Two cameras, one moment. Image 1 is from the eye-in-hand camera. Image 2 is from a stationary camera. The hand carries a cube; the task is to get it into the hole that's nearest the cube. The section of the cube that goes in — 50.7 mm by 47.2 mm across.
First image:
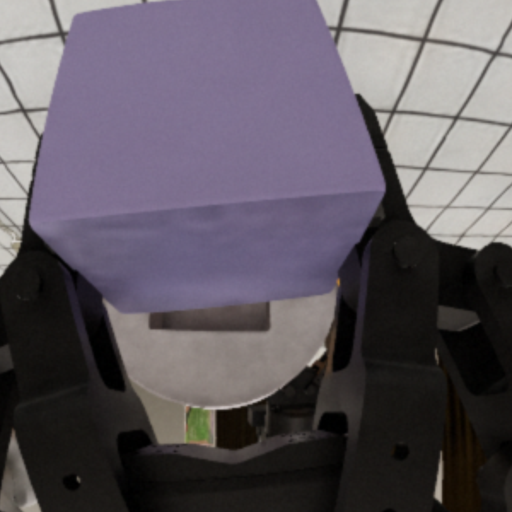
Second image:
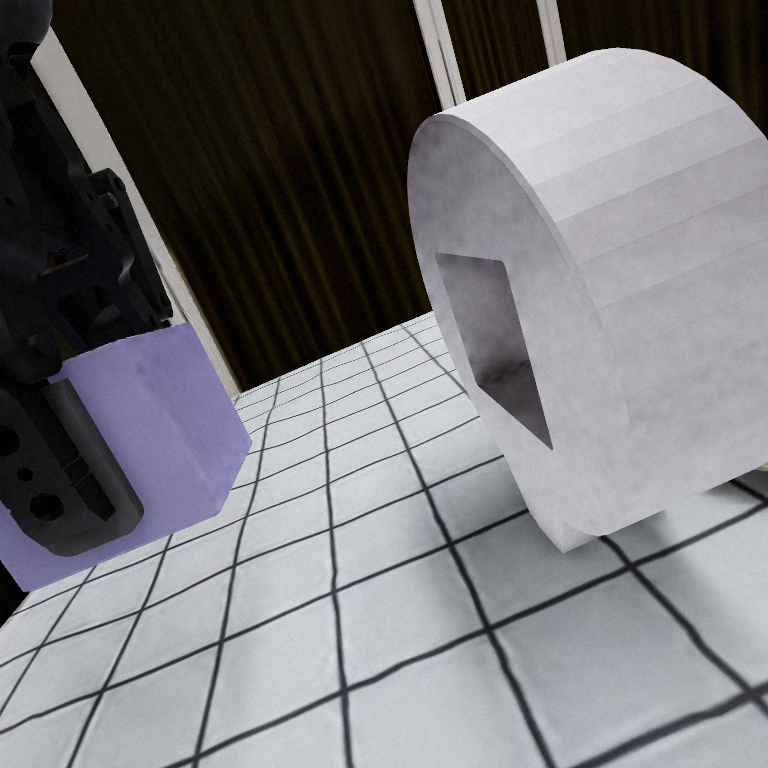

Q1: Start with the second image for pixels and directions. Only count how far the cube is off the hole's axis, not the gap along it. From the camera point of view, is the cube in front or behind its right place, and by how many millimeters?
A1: Behind, 4 mm
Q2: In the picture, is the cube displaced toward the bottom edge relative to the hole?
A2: No
